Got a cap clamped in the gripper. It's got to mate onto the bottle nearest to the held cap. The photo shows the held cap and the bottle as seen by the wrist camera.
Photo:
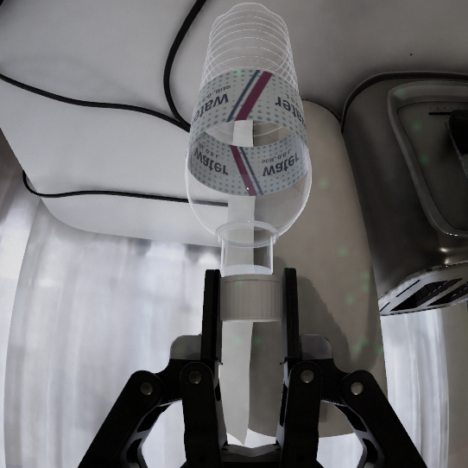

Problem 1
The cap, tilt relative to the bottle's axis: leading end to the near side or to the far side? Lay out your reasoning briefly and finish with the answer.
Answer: If it were straight, the cap would be seen about 75° from end-on
It's seen about 80° from end-on
Its rear end leans 80 - 75 = 5° to the far side, so its leading end points to the near side
Answer: Near side
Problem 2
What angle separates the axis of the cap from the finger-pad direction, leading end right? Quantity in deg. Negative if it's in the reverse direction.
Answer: 0
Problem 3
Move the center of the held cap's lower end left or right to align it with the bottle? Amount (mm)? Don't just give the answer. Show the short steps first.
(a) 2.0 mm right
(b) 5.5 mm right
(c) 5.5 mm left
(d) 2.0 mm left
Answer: Leading end at [250, 279], bottle at [246, 272]
Gap along the axis ≈ 1.8 mm
Pushed straight on, it lands at [250, 276]
Its miss has a component of 4.7 px right
Scale that way ≈ 2.31 px/mm
Offset = 4.7 / 2.31 = 2.0 mm
Answer: d
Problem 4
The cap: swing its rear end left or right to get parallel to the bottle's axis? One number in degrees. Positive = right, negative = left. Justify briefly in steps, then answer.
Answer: Leading end at [250, 279]
10 mm back along its center line: [251, 302]
If it were straight, that would be at [250, 302]
The difference has a component of 0.4 px right
At about 2.32 px/mm, that's 0.4 / 2.32 = 0.2 mm
Its rear end leans asin(0.2 / 10) = 1° that way, so its leading end points left
Answer: -1
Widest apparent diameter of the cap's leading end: 62 px
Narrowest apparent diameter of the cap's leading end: 11 px
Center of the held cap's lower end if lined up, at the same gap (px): [246, 276]
